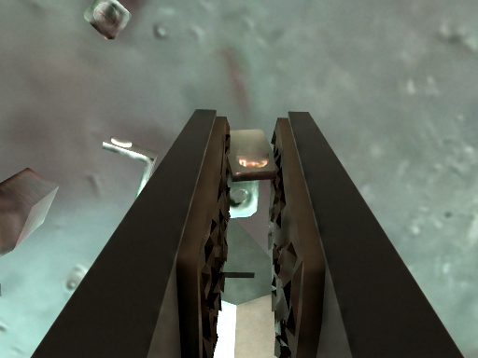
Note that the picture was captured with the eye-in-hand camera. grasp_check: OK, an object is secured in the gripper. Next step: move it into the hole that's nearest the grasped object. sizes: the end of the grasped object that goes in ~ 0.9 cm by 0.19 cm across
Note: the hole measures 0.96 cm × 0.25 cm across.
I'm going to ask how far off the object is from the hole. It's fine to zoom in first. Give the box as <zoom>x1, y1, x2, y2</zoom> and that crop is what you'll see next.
<zoom>140, 90, 370, 320</zoom>
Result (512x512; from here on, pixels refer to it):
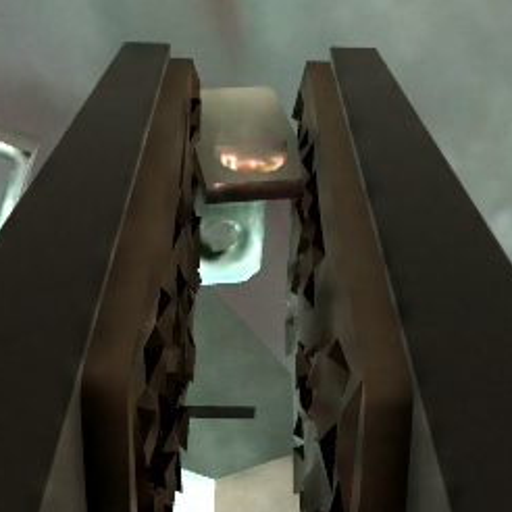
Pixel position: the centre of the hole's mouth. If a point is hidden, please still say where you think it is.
[210, 412]
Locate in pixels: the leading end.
[215, 277]
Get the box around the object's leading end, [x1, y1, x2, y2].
[171, 267, 258, 287]
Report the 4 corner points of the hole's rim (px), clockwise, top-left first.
[165, 405], [255, 406], [257, 419], [164, 417]
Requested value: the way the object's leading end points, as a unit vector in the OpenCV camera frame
[-0.06, 0.80, 0.59]
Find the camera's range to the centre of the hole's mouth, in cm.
9.8 cm
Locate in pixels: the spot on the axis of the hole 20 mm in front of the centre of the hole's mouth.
[219, 232]
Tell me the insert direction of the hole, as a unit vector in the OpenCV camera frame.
[-0.04, 0.96, 0.29]
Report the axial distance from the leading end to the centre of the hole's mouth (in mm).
13.9 mm
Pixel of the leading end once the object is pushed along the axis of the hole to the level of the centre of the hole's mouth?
[209, 396]
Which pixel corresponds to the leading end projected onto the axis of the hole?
[216, 289]
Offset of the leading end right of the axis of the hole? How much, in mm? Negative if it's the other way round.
-0.2
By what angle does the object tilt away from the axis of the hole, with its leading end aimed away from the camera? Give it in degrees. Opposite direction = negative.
20
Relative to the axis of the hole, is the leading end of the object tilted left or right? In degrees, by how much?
left, 1°
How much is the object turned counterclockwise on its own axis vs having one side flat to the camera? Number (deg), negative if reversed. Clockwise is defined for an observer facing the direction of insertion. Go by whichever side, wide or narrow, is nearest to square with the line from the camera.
13
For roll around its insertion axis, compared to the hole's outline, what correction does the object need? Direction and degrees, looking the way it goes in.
Clockwise 9°
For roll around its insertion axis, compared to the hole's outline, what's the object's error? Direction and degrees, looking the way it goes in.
Counterclockwise 9°
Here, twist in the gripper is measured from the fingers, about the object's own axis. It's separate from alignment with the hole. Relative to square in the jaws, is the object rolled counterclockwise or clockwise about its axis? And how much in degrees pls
counterclockwise, 13°
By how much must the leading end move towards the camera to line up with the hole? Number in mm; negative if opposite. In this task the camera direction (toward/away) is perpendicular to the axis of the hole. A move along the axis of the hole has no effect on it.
3.4
